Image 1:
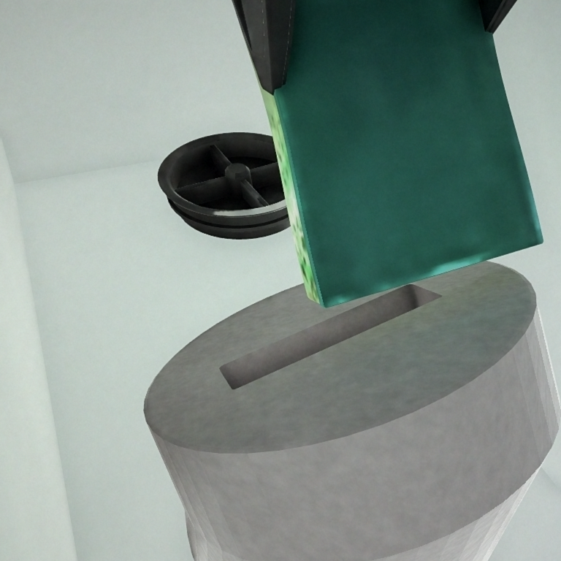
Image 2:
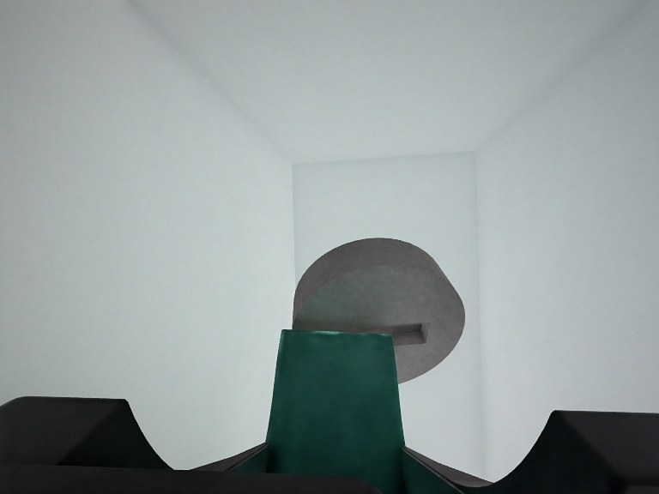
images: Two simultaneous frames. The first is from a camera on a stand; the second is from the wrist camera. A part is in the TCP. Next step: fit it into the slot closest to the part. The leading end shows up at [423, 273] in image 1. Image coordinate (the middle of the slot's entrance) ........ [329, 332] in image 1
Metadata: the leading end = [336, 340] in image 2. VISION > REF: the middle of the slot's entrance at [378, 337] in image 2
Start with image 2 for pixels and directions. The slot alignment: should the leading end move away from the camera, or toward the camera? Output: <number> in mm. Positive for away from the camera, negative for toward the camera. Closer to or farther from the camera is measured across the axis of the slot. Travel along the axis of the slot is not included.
15.4
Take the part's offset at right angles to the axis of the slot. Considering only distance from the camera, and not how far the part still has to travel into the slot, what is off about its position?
It is too close to the camera
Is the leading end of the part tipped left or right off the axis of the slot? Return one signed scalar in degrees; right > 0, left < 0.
6.7
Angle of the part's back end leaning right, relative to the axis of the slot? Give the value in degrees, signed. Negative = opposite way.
-6.7
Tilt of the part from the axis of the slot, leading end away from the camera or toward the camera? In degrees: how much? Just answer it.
toward, 6.1°
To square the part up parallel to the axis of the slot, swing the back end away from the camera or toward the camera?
toward
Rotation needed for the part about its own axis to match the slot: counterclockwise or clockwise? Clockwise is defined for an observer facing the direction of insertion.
counterclockwise
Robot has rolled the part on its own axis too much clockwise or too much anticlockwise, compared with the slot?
clockwise
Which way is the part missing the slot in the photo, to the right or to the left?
It's missing it to the left.
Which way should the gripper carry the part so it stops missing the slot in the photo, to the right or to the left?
It should carry it to the right.
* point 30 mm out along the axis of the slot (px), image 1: [299, 241]
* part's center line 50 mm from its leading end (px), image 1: [384, 105]
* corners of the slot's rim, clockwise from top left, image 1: [217, 367], [410, 283], [443, 295], [232, 390]
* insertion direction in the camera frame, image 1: [0.32, 0.91, 0.27]
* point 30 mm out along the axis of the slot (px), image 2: [389, 375]
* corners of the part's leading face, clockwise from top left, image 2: [281, 328], [391, 333], [387, 351], [283, 346]
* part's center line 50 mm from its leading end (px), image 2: [334, 426]
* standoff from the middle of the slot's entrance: 9.6 mm
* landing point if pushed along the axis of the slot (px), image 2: [334, 329]
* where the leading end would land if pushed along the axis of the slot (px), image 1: [432, 302]
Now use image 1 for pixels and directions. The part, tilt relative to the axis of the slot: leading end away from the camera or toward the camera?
toward
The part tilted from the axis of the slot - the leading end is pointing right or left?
left
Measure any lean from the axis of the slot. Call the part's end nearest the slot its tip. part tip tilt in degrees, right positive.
-3.0
